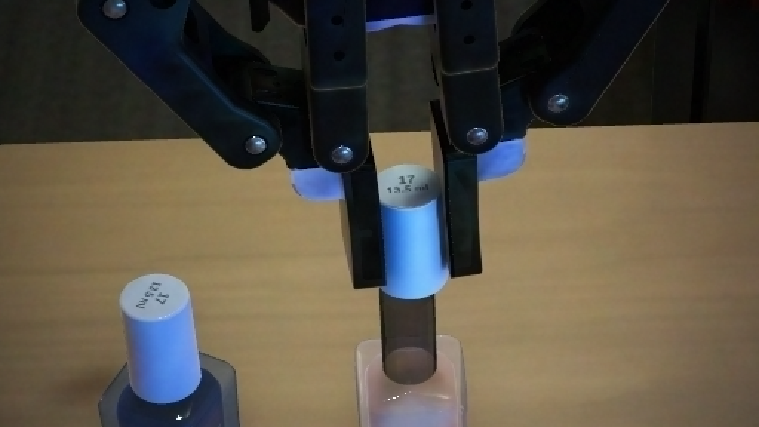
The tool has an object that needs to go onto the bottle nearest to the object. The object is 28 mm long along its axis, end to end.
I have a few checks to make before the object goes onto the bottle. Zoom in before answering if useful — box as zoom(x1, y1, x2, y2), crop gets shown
zoom(280, 140, 500, 360)
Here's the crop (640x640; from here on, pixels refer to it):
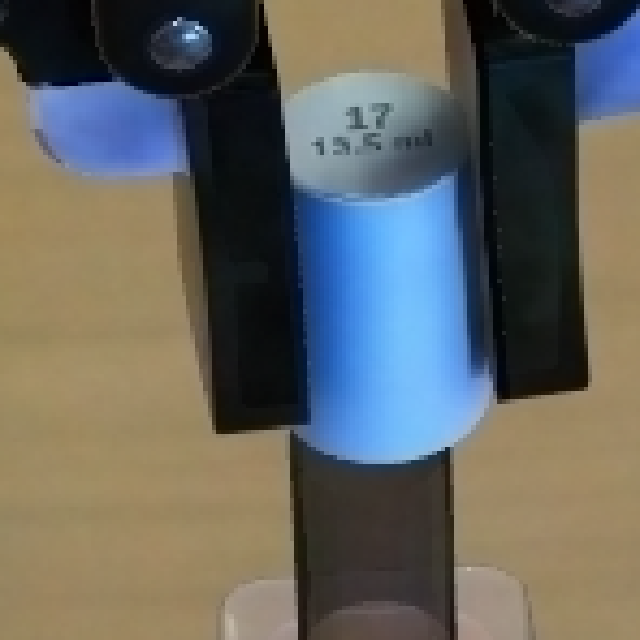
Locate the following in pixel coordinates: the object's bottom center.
[383, 393]
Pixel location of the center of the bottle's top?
[369, 439]
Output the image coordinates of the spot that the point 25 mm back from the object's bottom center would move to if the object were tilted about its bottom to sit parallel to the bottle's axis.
[374, 162]
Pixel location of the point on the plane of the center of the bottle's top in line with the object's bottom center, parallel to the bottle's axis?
[384, 404]
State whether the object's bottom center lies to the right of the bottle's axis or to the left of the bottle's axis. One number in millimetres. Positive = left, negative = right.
-1.3
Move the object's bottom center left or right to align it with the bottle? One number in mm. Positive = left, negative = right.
1.3
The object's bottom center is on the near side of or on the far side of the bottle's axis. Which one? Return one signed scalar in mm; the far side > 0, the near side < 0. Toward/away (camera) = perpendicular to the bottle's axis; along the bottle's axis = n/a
4.0
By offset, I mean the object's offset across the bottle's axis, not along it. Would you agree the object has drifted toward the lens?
No
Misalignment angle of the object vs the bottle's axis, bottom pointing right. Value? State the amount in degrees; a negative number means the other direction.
0
